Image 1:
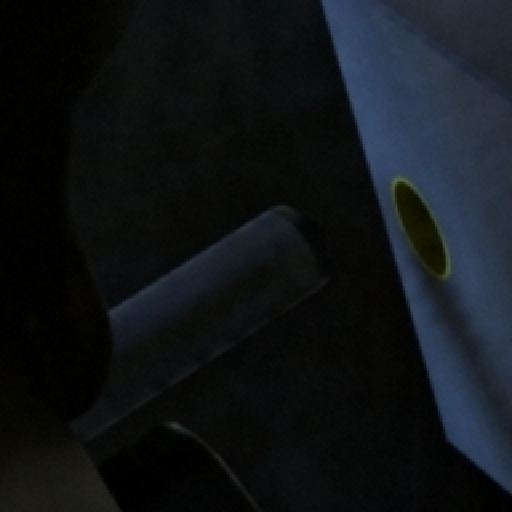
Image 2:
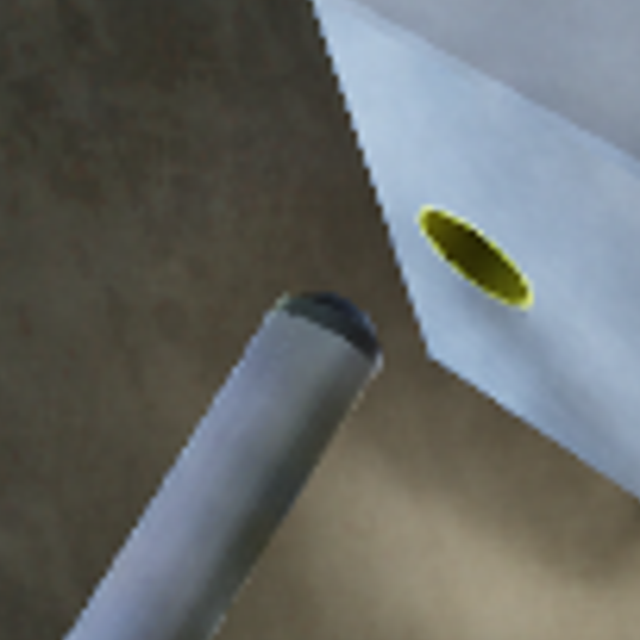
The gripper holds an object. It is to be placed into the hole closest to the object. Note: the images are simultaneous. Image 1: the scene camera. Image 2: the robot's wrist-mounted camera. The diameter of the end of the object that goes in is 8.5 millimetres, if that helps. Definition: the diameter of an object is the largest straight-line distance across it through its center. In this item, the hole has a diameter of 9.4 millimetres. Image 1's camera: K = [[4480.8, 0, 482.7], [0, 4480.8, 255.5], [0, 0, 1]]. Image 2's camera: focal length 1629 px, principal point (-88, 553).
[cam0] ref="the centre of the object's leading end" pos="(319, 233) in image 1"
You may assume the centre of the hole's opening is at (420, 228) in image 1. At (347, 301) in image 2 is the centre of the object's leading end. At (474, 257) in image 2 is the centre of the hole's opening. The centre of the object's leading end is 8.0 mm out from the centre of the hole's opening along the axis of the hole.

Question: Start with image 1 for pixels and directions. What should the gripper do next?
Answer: Tilt the object's tail end 7° up in the image and 10° away from the camera, pivoting on its leading end. Move the object 3.5 mm down in the image and 2.5 mm towards the camera. Then slide it straight in.
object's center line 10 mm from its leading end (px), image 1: (235, 287)
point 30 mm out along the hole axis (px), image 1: (128, 368)
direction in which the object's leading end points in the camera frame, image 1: [0.74, -0.49, 0.47]
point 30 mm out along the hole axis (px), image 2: (179, 570)
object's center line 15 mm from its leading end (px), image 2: (237, 480)
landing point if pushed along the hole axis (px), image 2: (427, 217)
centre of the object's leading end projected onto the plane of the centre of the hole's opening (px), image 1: (396, 196)
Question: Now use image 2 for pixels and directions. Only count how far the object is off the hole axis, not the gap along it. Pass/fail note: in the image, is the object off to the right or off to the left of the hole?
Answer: Off to the left
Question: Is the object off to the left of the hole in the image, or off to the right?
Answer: It's off to the left.
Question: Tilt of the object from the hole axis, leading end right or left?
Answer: left
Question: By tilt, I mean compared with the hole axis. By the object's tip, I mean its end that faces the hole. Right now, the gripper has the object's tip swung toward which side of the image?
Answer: Left
